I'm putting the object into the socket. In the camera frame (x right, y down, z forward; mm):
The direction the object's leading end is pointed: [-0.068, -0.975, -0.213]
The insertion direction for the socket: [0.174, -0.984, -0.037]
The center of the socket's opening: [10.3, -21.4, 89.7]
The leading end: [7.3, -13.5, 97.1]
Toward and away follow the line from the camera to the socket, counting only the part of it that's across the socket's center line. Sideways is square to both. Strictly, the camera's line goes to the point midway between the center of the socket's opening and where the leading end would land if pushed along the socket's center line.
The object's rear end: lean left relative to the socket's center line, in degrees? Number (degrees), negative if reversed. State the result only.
-13
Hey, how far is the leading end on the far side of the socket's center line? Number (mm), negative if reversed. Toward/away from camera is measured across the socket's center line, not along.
7
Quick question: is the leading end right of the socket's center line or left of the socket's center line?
Left
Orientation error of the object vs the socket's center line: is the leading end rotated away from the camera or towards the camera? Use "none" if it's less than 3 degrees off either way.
Towards
